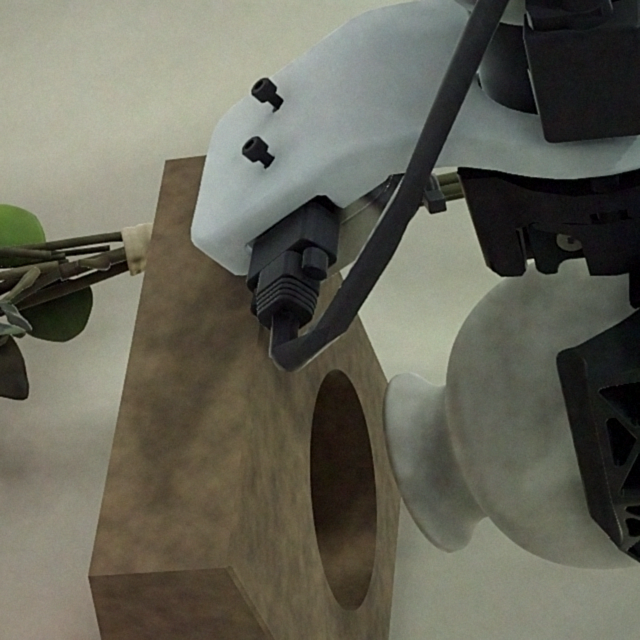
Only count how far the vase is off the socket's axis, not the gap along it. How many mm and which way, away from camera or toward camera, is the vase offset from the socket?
2.4 mm away from the camera.

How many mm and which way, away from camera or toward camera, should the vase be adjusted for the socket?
2.4 mm toward the camera.

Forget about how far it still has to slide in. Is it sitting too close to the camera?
No

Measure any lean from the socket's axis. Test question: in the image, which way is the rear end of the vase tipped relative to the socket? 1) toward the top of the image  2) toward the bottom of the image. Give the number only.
1

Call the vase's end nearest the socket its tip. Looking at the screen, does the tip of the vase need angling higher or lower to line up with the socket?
Higher

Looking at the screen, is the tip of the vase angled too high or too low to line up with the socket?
Too low

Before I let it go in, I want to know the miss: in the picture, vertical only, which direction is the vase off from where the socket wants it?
Up

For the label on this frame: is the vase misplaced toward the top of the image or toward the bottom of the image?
Top

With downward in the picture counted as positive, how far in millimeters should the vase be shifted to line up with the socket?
+5.2 mm

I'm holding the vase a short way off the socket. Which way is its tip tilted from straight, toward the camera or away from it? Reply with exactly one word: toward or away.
away

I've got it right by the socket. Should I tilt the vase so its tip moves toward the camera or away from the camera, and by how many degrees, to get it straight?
Tip toward the camera, 9°
